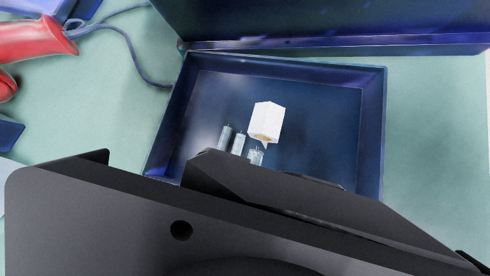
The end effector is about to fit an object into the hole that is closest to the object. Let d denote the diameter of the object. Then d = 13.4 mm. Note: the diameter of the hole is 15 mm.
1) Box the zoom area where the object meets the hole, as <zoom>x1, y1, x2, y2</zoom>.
<zoom>220, 110, 320, 210</zoom>
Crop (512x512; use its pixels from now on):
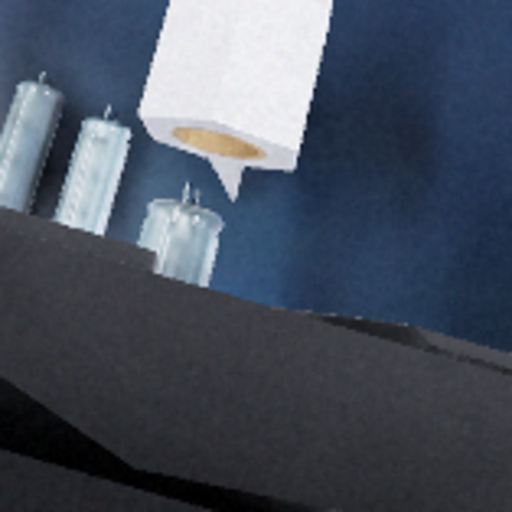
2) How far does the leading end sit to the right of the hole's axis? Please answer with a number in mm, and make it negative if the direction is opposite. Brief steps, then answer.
Leading end at (193, 185), hole at (218, 144)
Gap along the axis ≈ 9.4 mm
Pushed straight in, it lands at (206, 136)
Its miss has a component of 13.1 px left
Scale that way ≈ 5.47 px/mm
Offset = 13.1 / 5.47 = 2.4 mm
Answer: -2.4
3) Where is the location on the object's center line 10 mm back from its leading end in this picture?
(179, 239)
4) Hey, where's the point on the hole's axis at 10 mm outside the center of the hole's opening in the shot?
(204, 195)
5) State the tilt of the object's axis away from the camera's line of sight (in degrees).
81°
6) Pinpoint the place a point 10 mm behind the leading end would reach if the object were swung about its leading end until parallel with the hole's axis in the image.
(179, 239)
